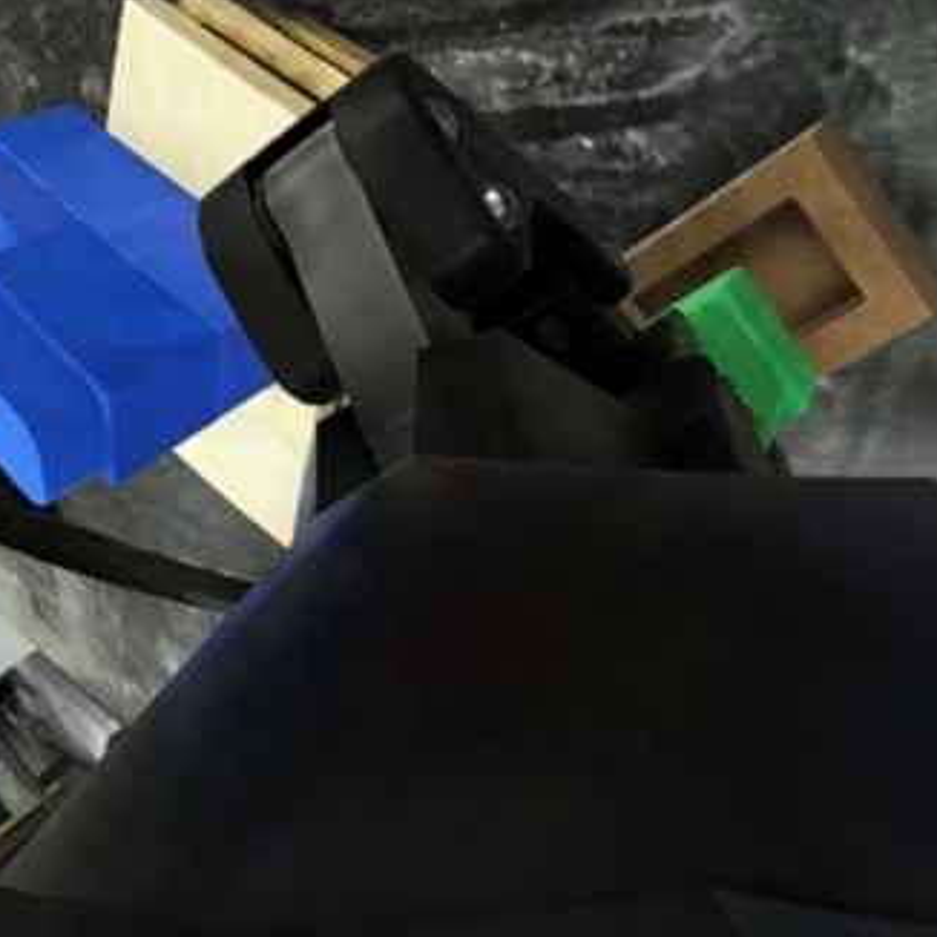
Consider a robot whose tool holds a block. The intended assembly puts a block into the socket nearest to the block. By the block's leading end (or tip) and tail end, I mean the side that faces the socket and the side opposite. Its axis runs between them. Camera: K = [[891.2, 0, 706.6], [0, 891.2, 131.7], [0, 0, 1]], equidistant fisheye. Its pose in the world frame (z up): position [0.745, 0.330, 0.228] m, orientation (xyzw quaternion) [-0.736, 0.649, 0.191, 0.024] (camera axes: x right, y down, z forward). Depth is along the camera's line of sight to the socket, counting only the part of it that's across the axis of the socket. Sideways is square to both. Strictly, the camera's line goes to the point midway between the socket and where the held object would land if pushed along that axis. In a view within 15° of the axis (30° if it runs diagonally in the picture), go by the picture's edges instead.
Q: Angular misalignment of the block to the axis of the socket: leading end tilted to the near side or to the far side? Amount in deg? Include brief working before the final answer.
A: Leading end at (670, 385)
10 mm back along its center line: (658, 403)
If it were straight, that would be at (654, 405)
The difference has a component of 3.8 px to the near side
At about 3.53 px/mm, that's 3.8 / 3.53 = 1.1 mm
Its tail end leans asin(1.1 / 10) = 6° that way, so its leading end points to the far side
Final answer: far side, 6°
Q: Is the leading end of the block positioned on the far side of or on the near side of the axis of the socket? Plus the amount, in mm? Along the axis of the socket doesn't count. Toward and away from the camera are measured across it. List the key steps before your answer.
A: Leading end at (670, 385), socket at (729, 309)
Gap along the axis ≈ 28.8 mm
Pushed straight in, it lands at (708, 334)
Its miss has a component of 33.0 px to the far side
Scale that way ≈ 3.32 px/mm
Offset = 33.0 / 3.32 = 9.9 mm
Final answer: far side, 9.9 mm
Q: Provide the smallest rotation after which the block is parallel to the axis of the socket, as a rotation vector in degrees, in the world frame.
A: [-5, -4, 0]
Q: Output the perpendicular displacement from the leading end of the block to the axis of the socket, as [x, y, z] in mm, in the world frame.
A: [8.6, -5.0, 0.0]
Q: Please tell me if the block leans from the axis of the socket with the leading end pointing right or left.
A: left
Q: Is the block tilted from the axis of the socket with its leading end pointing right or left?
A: left
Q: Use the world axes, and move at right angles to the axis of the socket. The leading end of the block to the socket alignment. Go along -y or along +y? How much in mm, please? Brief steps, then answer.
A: Move right ≈ 0.5 mm, along [-0.46, -0.89, 0.00]
Move to the far side ≈ -9.9 mm, along [-0.89, 0.46, 0.00]
y: 0.5 × -0.89 + -9.9 × 0.46 = -5.0 mm
Final answer: -y, 5.0 mm
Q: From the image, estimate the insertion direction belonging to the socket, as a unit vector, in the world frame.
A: [0.00, 0.00, -1.00]
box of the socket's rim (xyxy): [604, 194, 867, 407]
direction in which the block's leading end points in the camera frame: [0.22, -0.15, 0.96]
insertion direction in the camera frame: [0.31, -0.21, 0.93]
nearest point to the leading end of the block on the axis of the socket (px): (693, 358)
